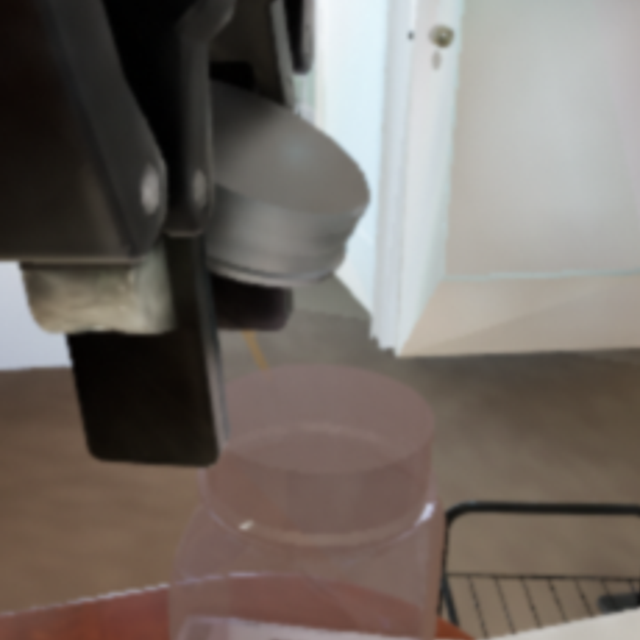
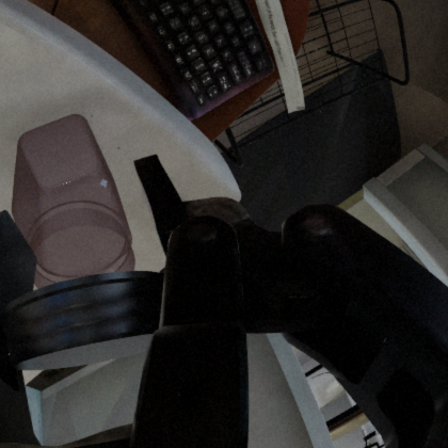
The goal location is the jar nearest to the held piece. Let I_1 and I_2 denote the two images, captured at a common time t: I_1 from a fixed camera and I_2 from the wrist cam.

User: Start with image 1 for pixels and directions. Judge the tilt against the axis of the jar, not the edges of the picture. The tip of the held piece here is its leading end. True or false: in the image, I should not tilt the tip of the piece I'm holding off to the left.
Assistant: True
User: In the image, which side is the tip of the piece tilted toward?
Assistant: Left
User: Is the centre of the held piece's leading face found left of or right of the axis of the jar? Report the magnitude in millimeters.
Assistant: Left, 15.8 mm
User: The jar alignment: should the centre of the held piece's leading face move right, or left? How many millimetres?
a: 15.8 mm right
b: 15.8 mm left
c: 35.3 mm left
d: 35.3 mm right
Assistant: a
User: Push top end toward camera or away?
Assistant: away
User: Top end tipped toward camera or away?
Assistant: toward
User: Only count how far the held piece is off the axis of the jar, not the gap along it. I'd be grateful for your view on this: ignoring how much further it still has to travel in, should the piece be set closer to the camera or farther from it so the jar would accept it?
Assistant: closer
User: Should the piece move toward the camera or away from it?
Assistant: toward
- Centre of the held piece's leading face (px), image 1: (218, 202)
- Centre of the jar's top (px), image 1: (317, 411)
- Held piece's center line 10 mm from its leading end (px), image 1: (242, 148)
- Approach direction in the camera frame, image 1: [0.04, 0.92, 0.39]
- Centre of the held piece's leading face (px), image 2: (90, 306)
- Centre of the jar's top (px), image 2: (83, 269)
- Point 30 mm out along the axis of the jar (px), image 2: (93, 340)
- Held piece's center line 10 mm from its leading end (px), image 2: (98, 346)
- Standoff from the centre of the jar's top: 32.8 mm
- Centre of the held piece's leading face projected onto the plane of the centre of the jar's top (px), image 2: (79, 225)
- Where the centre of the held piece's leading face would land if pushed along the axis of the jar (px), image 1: (224, 384)
